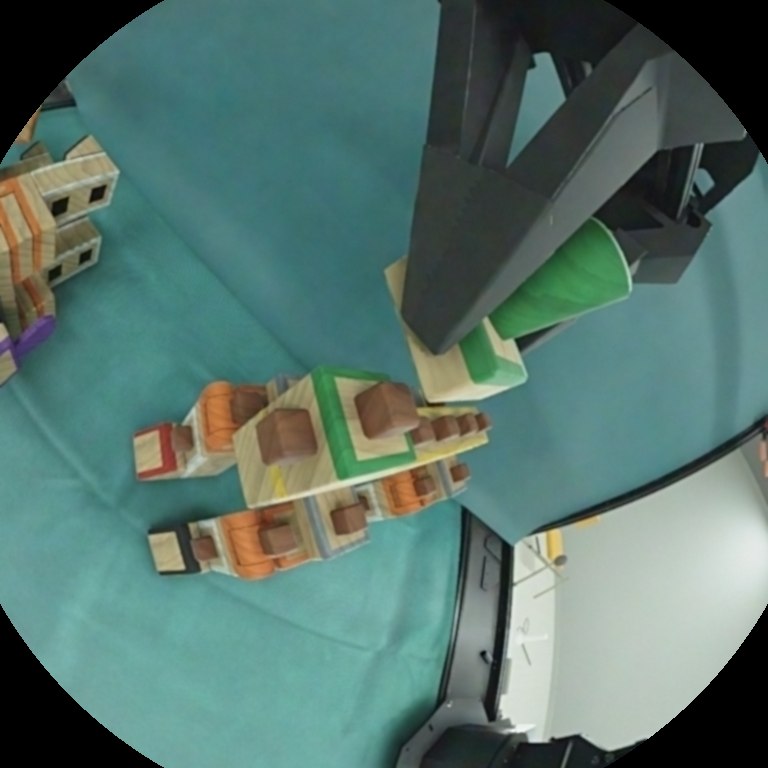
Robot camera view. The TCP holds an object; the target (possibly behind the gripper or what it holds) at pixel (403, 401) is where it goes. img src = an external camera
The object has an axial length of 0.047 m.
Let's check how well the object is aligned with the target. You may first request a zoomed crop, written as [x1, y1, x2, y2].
[240, 160, 600, 520]
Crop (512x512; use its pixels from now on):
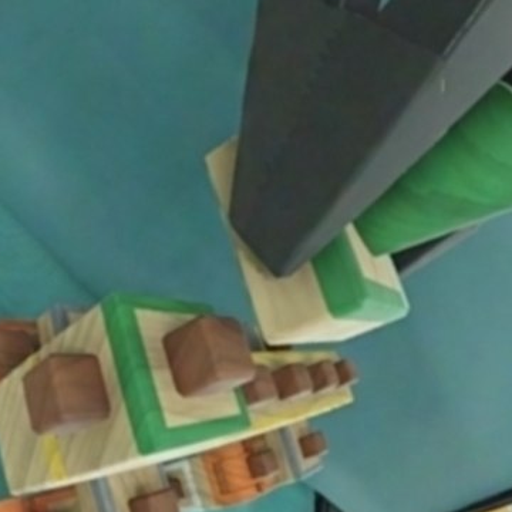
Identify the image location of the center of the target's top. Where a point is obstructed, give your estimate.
[233, 344]
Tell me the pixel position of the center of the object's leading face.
[278, 258]
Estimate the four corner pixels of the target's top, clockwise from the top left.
[202, 311], [240, 315], [261, 373], [224, 377]
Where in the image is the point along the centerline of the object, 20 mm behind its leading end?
[381, 206]
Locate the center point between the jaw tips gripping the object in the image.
[298, 260]
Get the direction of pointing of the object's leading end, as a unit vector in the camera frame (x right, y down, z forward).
[-0.75, 0.35, 0.56]
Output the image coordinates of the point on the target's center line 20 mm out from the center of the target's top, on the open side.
[323, 297]
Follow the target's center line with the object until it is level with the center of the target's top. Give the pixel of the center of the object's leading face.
[209, 298]
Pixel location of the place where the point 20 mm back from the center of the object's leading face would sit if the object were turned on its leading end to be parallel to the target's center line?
[377, 199]
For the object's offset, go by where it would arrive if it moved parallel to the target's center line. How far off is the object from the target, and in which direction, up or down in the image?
9.7 mm up
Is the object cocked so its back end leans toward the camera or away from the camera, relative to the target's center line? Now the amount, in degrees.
toward, 1.3 degrees
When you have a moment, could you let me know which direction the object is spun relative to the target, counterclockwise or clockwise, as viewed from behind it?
Counterclockwise
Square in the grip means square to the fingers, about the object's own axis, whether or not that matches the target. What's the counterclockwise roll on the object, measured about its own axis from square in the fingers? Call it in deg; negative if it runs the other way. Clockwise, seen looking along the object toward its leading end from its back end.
2.0
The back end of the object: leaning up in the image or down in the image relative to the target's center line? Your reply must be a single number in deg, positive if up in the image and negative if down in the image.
-3.8
